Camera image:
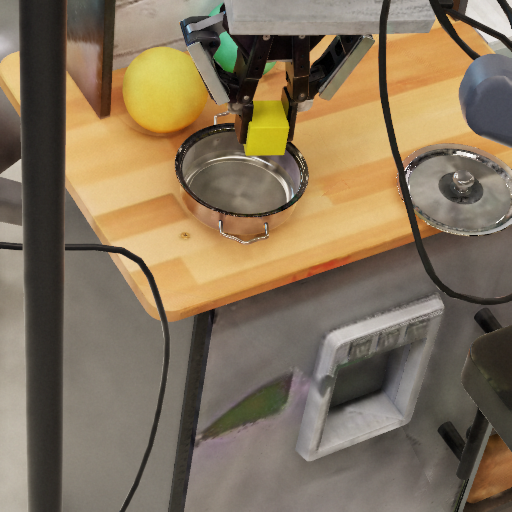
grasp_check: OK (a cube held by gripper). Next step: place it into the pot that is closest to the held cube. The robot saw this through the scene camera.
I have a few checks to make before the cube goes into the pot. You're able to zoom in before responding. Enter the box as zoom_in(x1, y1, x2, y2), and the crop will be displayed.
zoom_in(140, 60, 390, 310)
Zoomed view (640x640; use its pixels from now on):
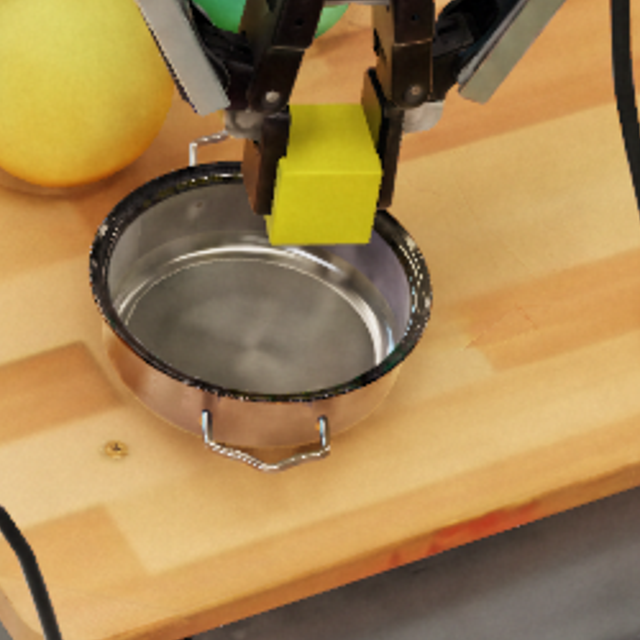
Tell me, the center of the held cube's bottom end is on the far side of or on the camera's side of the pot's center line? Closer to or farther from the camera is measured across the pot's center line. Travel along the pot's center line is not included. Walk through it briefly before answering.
Lower end at (312, 210), pot at (261, 278)
Gap along the axis ≈ 18.8 mm
Pushed straight in, it lands at (304, 257)
Its miss has a component of 27.4 px away from the camera
Scale that way ≈ 2.36 px/mm
Offset = 27.4 / 2.36 = 11.6 mm
Answer: far side
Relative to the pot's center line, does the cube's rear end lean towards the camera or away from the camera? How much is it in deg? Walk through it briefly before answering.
If it were straight, the cube would be seen about 47° from end-on
It's seen about 47° from end-on
Its rear end leans 47 - 47 = 0°
Answer: 0°
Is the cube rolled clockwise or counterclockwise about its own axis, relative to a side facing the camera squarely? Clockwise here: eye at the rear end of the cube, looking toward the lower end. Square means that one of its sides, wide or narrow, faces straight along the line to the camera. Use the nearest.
counterclockwise
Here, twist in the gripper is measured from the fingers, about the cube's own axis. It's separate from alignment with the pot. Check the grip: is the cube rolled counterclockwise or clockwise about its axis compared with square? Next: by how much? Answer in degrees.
clockwise, 3°
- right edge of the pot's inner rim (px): (426, 304)
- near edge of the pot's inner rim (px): (242, 394)
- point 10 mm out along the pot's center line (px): (265, 253)
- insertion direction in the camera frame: [-0.12, 0.68, 0.72]
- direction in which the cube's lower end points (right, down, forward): [-0.12, 0.67, 0.73]
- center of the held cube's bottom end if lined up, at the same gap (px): (268, 231)
